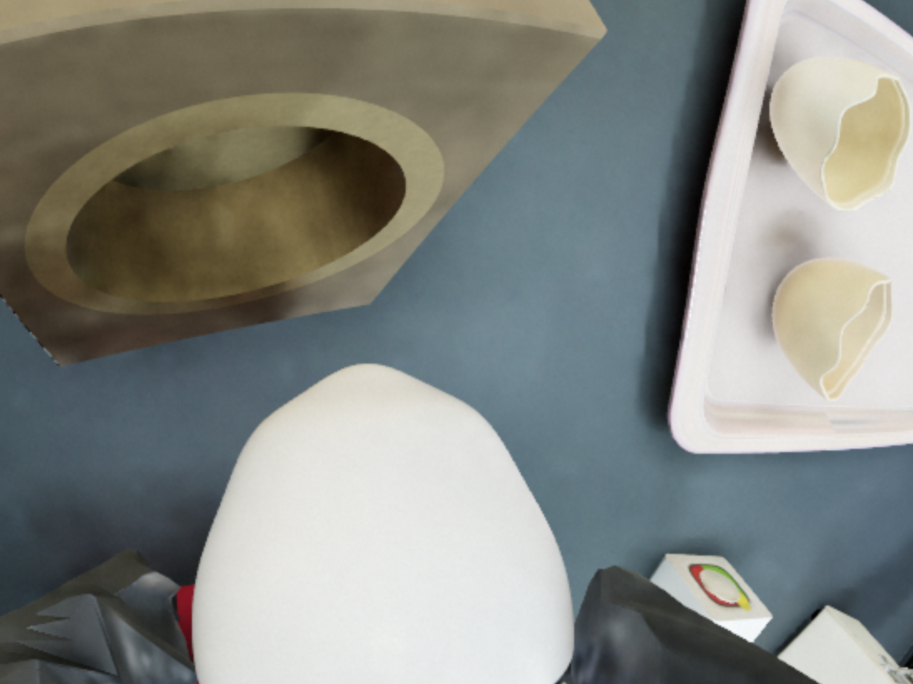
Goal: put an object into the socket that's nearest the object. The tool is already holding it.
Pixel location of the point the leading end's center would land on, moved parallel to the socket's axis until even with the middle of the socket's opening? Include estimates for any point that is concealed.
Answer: (319, 202)
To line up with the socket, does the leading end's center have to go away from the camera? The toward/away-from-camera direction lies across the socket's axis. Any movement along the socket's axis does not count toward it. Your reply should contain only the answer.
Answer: yes
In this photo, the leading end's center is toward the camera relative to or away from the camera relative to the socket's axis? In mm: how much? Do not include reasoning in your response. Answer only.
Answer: 2 mm toward
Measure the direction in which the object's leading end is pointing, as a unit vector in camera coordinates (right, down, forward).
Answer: [-0.07, -0.99, 0.10]
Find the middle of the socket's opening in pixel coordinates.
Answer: (238, 232)
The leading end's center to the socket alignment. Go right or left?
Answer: left
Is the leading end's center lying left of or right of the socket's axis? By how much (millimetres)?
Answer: 10 mm right
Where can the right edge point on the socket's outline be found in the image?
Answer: (405, 193)
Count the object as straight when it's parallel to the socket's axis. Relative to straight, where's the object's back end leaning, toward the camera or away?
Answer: It's leaning away from the camera.
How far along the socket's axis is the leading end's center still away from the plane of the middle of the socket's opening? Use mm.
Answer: 19 mm
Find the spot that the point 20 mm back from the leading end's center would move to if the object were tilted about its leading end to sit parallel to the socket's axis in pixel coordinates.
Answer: (416, 552)
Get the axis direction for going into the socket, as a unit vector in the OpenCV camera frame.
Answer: [-0.27, -0.96, 0.10]
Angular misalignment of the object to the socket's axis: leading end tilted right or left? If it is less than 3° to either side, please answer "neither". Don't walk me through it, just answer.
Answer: right
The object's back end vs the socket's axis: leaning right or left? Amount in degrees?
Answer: 11° left
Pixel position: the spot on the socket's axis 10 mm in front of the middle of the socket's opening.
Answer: (255, 311)
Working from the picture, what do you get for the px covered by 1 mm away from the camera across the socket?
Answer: 3.8
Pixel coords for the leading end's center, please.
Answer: (363, 364)
